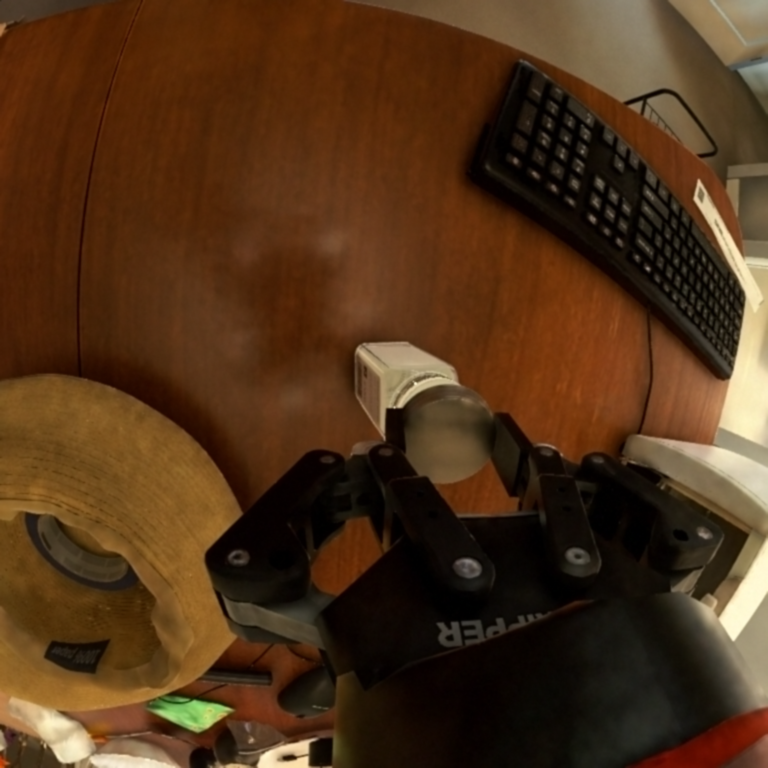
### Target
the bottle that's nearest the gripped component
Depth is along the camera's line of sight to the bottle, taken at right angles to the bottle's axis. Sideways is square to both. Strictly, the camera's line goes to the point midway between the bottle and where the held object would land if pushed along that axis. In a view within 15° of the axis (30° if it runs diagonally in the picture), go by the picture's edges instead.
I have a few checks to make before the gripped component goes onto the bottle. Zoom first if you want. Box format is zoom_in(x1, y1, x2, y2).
zoom_in(350, 360, 520, 530)
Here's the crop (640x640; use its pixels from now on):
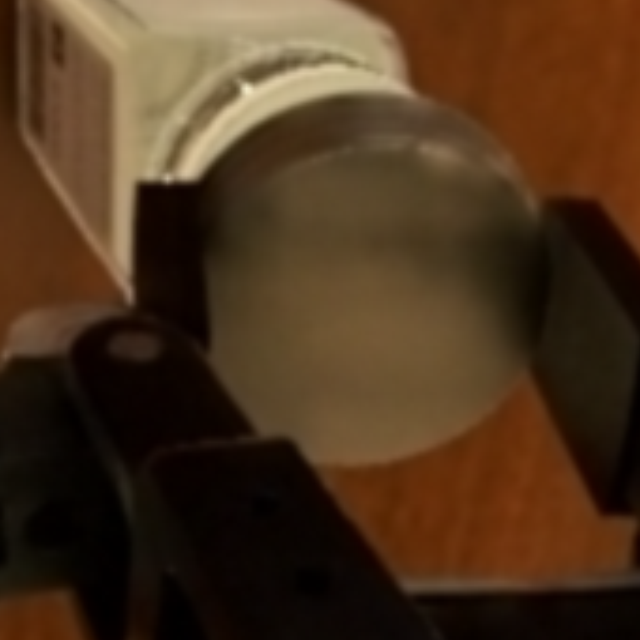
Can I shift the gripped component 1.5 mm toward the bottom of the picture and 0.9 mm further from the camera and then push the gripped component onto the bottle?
No. That move goes the wrong way. Tilt the gripped component's back end 14 degrees toward the top of the picture and 6 degrees further from the camera, pivoting on its leading end. Shift the gripped component 1.5 mm toward the top of the picture and 0.9 mm further from the camera. Then guide it straight on.
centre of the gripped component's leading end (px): x=354, y=263
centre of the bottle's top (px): x=331, y=226
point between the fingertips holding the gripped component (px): x=355, y=261
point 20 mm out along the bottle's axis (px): x=395, y=285
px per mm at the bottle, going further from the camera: 6.8
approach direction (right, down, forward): [-0.25, -0.26, 0.93]
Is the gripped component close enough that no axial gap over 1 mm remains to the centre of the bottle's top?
no
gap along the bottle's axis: 11.7 mm
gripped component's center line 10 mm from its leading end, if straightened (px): x=388, y=295
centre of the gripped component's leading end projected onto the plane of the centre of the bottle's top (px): x=318, y=230
